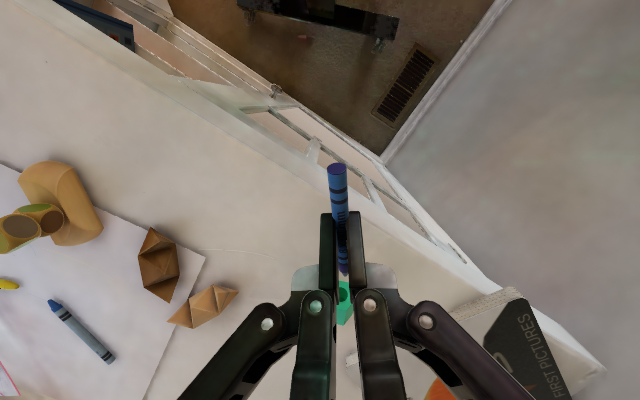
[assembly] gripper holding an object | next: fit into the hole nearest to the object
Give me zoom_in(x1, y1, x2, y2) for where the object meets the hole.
zoom_in(280, 230, 380, 330)
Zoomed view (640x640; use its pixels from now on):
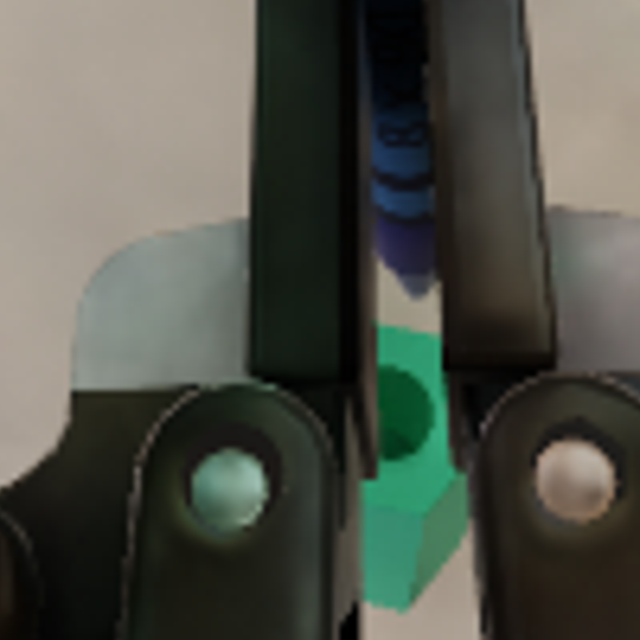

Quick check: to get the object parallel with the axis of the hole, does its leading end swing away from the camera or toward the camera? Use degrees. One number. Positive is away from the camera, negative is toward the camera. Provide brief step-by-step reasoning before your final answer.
If it were straight, the object would be seen about 23° from end-on
It's seen about 28° from end-on
Its rear end leans 28 - 23 = 5° away from the camera, so its leading end points toward the camera
Answer: +5

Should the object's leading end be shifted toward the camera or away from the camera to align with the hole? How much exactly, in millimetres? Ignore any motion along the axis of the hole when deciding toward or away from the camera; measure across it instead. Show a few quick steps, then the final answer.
Leading end at [418, 288], hole at [387, 412]
Gap along the axis ≈ 36.2 mm
Pushed straight in, it lands at [402, 411]
Its miss has a component of 3.2 px away from the camera
Scale that way ≈ 8.65 px/mm
Offset = 3.2 / 8.65 = 0.4 mm
Answer: toward, 0.4 mm

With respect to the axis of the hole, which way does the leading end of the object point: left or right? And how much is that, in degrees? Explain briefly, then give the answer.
Leading end at [418, 288]
30 mm back along its center line: [404, 116]
If it were straight, that would be at [436, 149]
The difference has a component of 35.9 px left
At about 11.8 px/mm, that's 35.9 / 11.8 = 3.0 mm
Its rear end leans asin(3.0 / 30) = 6° that way, so its leading end points right
Answer: right, 6°

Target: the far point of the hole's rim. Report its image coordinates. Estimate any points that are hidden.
[392, 366]

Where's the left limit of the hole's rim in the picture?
[340, 404]

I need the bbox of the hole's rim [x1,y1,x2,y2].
[340, 365, 434, 460]

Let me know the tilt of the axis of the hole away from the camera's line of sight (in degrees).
19°

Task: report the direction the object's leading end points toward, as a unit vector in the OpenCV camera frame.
[0.11, 0.70, 0.71]

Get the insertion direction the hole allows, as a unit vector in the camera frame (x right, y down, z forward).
[0.03, 0.62, 0.78]
